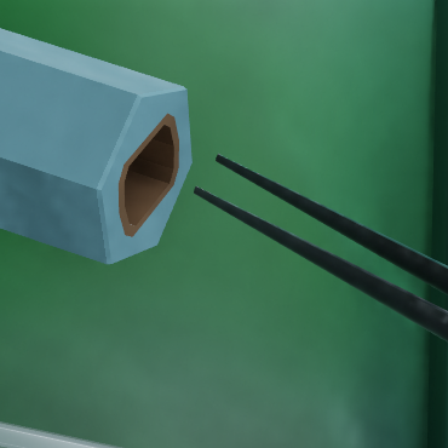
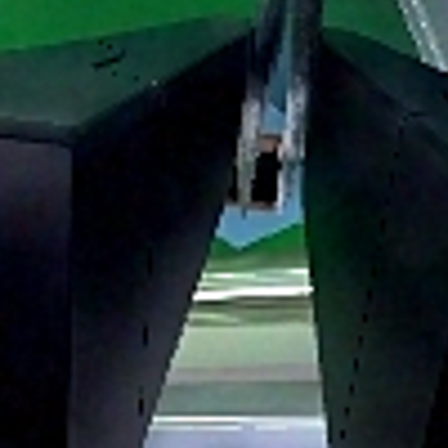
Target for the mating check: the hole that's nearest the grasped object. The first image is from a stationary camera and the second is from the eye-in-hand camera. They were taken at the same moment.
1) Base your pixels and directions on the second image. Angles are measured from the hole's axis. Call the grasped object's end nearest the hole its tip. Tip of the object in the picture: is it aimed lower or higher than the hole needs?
lower
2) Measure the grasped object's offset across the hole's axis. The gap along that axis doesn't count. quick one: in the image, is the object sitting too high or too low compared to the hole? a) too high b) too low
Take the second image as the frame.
b
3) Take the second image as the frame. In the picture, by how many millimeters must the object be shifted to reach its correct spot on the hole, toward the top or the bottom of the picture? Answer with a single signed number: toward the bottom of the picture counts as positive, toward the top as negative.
-7.6 mm
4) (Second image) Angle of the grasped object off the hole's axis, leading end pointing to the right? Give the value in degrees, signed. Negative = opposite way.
-2
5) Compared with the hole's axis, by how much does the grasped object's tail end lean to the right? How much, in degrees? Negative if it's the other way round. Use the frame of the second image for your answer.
2
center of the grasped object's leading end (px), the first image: (206, 173)
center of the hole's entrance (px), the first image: (150, 175)
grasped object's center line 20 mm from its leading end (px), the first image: (339, 245)
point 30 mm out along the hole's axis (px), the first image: (348, 240)
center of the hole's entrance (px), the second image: (246, 169)
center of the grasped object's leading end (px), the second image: (260, 213)
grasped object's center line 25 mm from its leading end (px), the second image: (266, 169)
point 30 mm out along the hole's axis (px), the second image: (244, 162)
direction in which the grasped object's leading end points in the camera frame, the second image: [-0.04, 0.28, 0.96]
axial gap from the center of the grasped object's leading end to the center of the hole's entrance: 10.7 mm
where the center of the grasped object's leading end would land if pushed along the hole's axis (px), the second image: (260, 213)
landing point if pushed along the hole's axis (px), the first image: (133, 149)
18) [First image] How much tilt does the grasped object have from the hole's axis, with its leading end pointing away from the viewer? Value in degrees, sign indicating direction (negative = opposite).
-11
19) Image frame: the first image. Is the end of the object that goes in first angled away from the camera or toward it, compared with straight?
toward
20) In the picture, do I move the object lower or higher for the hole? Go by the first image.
Move it lower in the picture.
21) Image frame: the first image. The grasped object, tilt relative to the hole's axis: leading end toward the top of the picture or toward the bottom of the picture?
up
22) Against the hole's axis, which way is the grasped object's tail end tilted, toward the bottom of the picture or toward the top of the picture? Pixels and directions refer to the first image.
down
